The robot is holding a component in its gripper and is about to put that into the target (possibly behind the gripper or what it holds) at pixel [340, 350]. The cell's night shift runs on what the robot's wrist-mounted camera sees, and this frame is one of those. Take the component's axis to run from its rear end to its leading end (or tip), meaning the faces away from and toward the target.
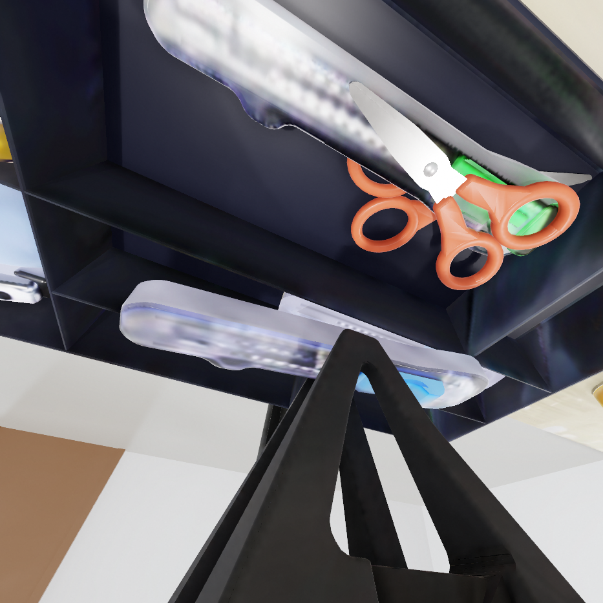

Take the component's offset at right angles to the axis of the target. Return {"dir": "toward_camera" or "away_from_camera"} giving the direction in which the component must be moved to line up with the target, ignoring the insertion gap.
{"dir": "away_from_camera"}

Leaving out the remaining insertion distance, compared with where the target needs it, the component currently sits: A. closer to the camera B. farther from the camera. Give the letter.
A

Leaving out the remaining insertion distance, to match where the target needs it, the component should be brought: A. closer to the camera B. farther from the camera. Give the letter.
B

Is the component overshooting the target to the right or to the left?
left

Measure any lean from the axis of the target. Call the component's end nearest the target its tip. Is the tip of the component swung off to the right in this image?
No.

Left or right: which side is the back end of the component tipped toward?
Right

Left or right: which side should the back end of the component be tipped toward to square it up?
Left

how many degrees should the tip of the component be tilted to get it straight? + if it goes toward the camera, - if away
-2.0°

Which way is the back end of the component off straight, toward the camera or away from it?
Away from the camera, by 2.0°.

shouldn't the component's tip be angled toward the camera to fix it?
no
